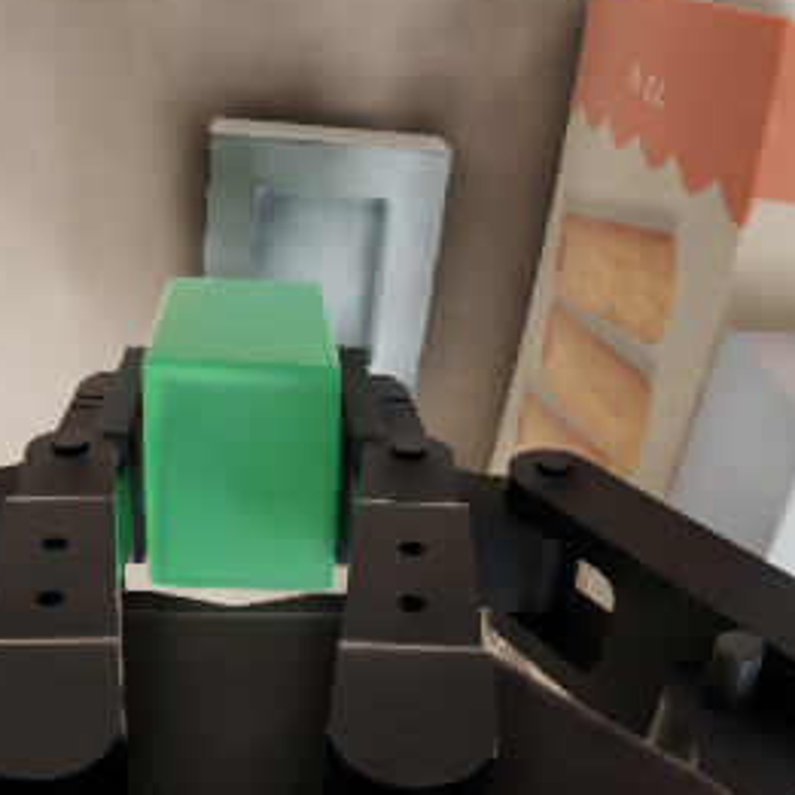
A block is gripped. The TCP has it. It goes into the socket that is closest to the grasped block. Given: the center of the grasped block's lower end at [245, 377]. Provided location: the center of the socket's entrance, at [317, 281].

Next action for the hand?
Swing the block's tail end 5° away from the camera, pivoting on its leading end. Roll it 3° clockwise, as seen from its tail end. Shift the block 15.0 mm right and 5.5 mm towards the camera. Then guide it straight in.
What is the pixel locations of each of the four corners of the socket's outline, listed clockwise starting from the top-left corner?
[255, 186], [396, 197], [372, 367], [241, 359]
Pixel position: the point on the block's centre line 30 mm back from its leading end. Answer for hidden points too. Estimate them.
[242, 455]
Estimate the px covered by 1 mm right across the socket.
4.7
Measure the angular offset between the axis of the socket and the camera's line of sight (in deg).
23°
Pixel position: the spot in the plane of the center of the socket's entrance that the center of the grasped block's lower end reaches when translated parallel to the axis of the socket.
[248, 307]
